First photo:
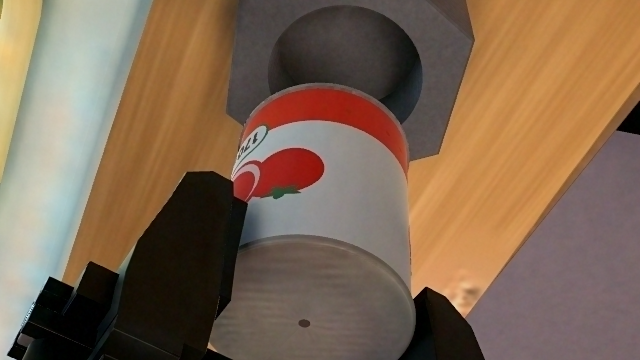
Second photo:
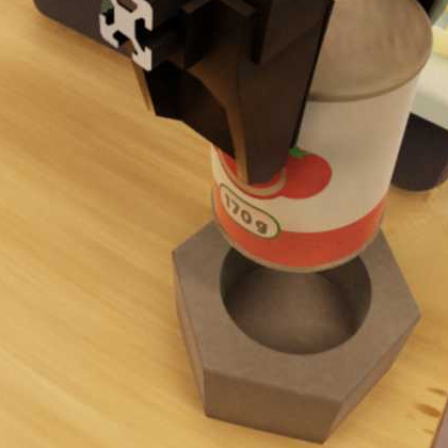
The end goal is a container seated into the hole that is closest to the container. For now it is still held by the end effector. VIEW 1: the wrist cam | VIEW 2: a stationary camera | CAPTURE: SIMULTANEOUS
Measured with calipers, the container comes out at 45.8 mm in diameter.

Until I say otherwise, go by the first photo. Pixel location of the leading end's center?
[323, 155]
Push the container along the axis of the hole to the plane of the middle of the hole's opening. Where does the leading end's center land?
[332, 91]
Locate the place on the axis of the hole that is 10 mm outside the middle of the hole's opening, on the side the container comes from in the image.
[342, 94]
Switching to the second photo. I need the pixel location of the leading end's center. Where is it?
[298, 198]
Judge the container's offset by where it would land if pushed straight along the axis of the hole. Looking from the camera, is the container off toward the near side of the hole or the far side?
Far side
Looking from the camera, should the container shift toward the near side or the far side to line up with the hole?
Near side
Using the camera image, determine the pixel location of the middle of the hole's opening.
[296, 283]
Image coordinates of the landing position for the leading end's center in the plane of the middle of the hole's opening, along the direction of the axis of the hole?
[283, 272]
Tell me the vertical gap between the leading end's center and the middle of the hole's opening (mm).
37.0
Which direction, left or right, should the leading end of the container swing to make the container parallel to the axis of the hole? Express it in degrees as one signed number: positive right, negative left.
-4
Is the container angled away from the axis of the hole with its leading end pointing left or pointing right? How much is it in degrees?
4 degrees right
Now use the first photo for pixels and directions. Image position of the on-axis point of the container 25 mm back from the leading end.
[316, 216]
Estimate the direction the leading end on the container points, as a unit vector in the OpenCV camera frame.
[0.07, -0.62, 0.78]
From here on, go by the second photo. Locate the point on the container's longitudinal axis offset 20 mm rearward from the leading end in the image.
[303, 147]
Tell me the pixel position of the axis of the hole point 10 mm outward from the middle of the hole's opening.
[300, 266]
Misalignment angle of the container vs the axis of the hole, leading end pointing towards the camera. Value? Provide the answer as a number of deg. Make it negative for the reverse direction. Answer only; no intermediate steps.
-1
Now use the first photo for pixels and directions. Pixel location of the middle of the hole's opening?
[344, 79]
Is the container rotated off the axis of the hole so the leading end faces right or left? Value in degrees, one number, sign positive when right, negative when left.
-1
